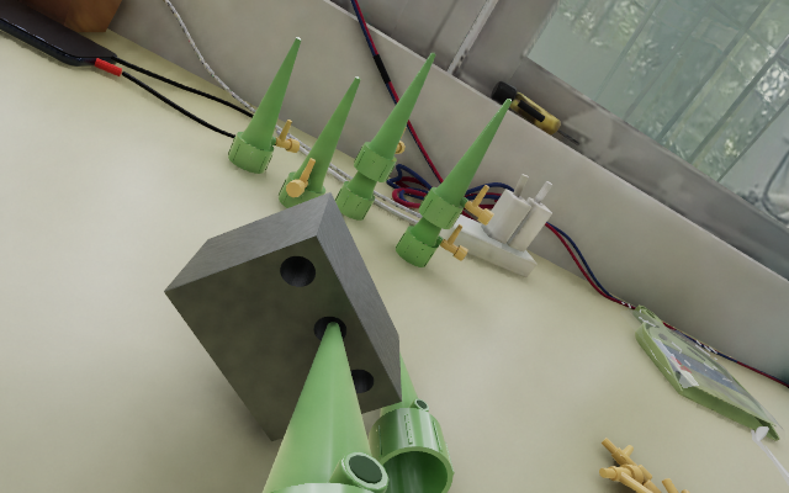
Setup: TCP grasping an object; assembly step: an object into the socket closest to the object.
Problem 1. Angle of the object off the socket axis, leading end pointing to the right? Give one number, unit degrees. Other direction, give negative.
-2
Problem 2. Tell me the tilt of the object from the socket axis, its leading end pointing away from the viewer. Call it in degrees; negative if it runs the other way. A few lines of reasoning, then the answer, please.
If it were straight, the object would be seen about 36° from end-on
It's seen about 22° from end-on
Its back end leans 36 - 22 = 14° toward the viewer, so its leading end points away from the viewer
Answer: 14
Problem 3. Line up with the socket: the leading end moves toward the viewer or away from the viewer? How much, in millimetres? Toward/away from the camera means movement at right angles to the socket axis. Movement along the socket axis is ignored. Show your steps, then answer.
Leading end at [333, 326], socket at [330, 330]
Gap along the axis ≈ 2.3 mm
Pushed straight in, it lands at [333, 322]
Its miss has a component of 8.4 px toward the viewer
Scale that way ≈ 2.62 px/mm
Offset = 8.4 / 2.62 = 3.2 mm
Answer: away, 3.2 mm
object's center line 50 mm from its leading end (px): [326, 423]
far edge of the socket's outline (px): [327, 343]
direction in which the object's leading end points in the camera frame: [-0.10, -0.22, 0.97]
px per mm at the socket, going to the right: 3.2
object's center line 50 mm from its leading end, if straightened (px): [308, 469]
